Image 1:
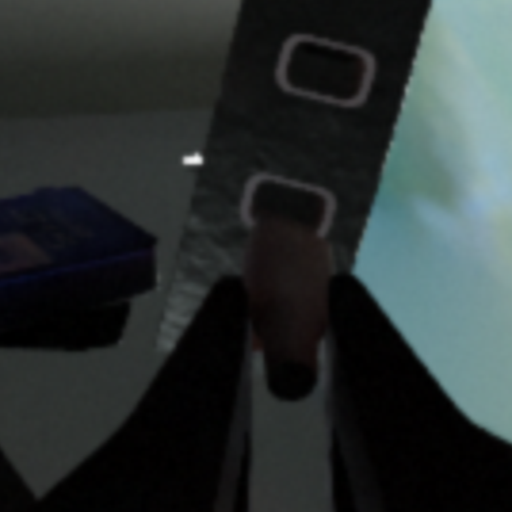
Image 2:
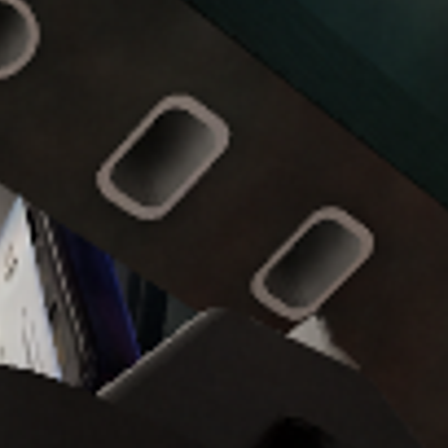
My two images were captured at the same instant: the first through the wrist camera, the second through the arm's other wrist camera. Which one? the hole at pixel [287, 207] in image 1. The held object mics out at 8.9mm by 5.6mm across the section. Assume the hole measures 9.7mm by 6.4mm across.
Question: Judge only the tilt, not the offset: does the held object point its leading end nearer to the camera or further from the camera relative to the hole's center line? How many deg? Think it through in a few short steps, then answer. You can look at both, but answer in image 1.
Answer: If it were straight, the held object would be seen about 24° from end-on
It's seen about 25° from end-on
Its back end leans 25 - 24 = 1° further from the camera, so its leading end points nearer to the camera
Final answer: 1 degree nearer
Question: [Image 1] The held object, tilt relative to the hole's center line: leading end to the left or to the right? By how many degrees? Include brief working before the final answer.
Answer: Leading end at (286, 224)
30 mm back along its center line: (291, 369)
If it were straight, that would be at (259, 360)
The difference has a component of 33.1 px to the right
At about 11.77 px/mm, that's 33.1 / 11.77 = 2.8 mm
Its back end leans asin(2.8 / 30) = 5° that way, so its leading end points to the left
Final answer: 5 degrees left
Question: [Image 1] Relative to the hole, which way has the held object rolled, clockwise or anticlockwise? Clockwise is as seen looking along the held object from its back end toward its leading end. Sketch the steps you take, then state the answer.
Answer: Across its leading end, its midline runs from (257, 213) to (315, 234)
Matched to the hole, that would run from (256, 217) to (316, 230)
So it's rolled about 9° clockwise
Final answer: Clockwise
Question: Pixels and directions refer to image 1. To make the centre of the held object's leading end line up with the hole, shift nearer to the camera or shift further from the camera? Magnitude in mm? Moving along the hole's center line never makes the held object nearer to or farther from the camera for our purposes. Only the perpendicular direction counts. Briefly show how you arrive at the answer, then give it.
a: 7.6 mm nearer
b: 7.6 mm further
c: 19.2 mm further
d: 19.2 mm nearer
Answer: Image 1: leading end at (286, 224), hole at (287, 207)
Image 2: leading end at (290, 338), hole at (163, 158)
Let g be the gap along the axis, d the offset away from image 1's camera, and s the offset to the right in image 1
s ≈ 0.3 mm
In image 1 it looks 1.8 mm out along the axis: 0.39 g + 0.92 d = 1.8
In image 2 it looks 17.4 mm out along the axis: 0.52 g - 0.72 d + 0.45 s = 17.4
Solving: g = 22.6 mm, d = -7.6 mm
Final answer: b
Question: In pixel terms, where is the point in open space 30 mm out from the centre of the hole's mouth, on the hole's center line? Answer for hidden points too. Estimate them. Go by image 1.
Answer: (265, 315)
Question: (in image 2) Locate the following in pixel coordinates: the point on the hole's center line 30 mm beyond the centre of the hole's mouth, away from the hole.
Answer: (244, 349)
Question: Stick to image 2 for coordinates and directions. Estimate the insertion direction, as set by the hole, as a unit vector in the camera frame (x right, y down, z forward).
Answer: [-0.28, -0.61, 0.74]
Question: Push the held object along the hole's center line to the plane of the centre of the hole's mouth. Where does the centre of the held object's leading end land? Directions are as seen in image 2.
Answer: (226, 199)
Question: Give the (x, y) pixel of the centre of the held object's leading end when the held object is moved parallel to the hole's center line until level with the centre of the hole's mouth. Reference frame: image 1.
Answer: (300, 154)
